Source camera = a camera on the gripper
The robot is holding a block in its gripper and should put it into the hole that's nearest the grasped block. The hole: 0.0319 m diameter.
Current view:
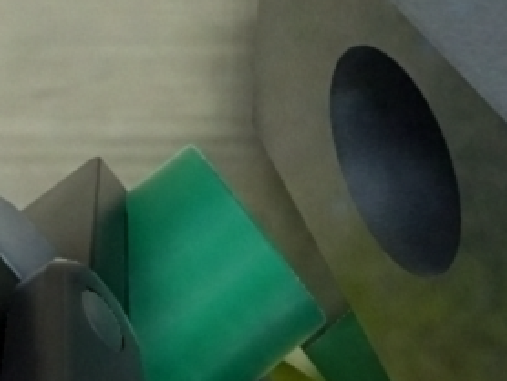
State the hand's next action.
Swing the block's rear end 22° toward the top of the picture and 12° toward the viewer, pivoting on its leading end. Move the block 4.2 mm toward the top of the picture and 8.0 mm toward the viewer. Then slide it straight in.
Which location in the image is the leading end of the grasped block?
[256, 228]
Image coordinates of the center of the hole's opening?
[384, 158]
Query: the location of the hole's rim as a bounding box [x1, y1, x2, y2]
[329, 45, 460, 278]
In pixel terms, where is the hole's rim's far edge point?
[342, 173]
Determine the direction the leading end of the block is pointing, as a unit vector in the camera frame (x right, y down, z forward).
[0.79, -0.60, 0.11]
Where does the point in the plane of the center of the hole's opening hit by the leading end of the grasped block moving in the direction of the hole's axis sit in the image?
[371, 194]
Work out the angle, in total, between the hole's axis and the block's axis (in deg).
25°
